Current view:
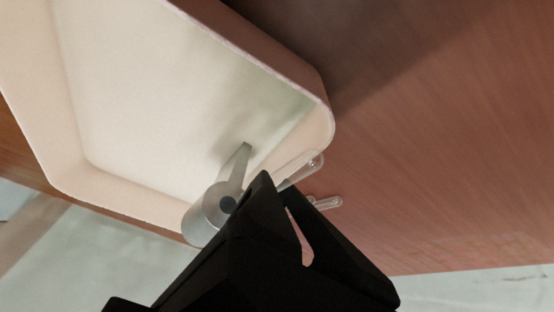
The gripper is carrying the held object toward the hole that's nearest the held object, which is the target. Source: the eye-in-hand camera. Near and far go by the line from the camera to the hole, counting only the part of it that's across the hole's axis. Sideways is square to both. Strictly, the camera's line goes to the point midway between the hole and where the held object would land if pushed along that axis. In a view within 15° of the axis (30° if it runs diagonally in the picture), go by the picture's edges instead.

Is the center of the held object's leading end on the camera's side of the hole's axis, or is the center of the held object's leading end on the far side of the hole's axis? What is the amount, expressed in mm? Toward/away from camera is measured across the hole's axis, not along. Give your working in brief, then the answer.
Leading end at (247, 199), hole at (228, 204)
Gap along the axis ≈ 8.1 mm
Pushed straight in, it lands at (242, 203)
Its miss has a component of 11.7 px away from the camera
Scale that way ≈ 1.25 px/mm
Offset = 11.7 / 1.25 = 9.4 mm
Final answer: Far side, 9.4 mm
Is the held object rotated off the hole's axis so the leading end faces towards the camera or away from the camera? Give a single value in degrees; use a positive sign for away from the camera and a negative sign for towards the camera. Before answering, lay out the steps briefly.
If it were straight, the held object would be seen about 35° from end-on
It's seen about 31° from end-on
Its back end leans 35 - 31 = 4° towards the camera, so its leading end points away from the camera
Final answer: 4
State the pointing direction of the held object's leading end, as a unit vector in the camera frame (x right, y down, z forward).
[-0.55, 0.43, 0.72]
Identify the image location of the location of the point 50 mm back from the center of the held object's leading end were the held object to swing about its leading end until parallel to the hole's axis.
(290, 168)
